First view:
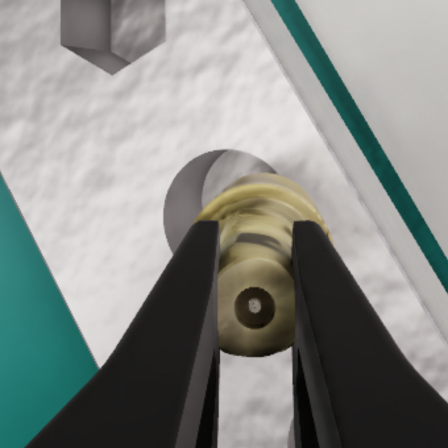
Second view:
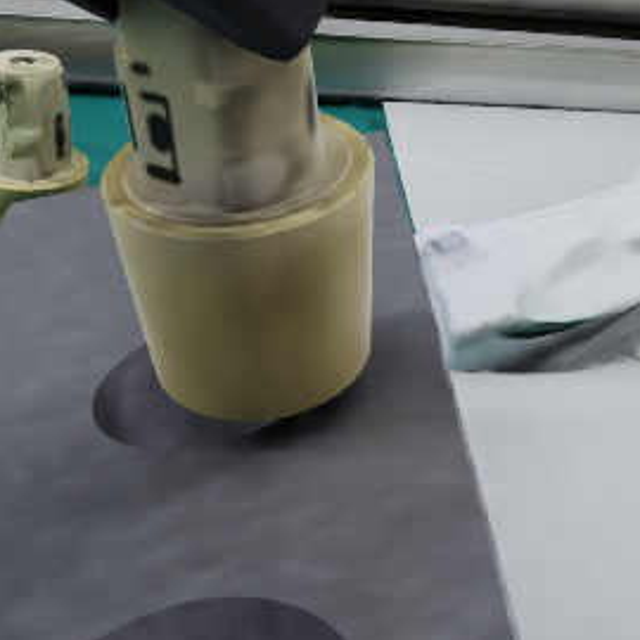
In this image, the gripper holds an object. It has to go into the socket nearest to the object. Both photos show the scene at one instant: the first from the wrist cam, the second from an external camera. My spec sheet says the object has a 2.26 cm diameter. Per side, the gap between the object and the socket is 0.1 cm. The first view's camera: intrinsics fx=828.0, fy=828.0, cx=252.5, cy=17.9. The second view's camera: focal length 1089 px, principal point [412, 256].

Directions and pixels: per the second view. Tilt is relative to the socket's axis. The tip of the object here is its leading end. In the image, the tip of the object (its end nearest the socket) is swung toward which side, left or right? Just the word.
left
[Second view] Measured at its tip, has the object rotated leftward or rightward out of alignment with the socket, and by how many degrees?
Leftward, 5°
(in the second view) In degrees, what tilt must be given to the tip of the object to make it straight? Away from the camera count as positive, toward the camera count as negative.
-9°
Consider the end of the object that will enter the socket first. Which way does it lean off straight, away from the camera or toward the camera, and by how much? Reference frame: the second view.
Away from the camera, 9°
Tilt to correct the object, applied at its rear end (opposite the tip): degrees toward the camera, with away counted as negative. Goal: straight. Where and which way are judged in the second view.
-9°
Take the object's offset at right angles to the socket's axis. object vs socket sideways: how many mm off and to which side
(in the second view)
4.8 mm, right
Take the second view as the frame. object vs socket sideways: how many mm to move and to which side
4.8 mm, left
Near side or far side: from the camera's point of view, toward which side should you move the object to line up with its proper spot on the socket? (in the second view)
Far side
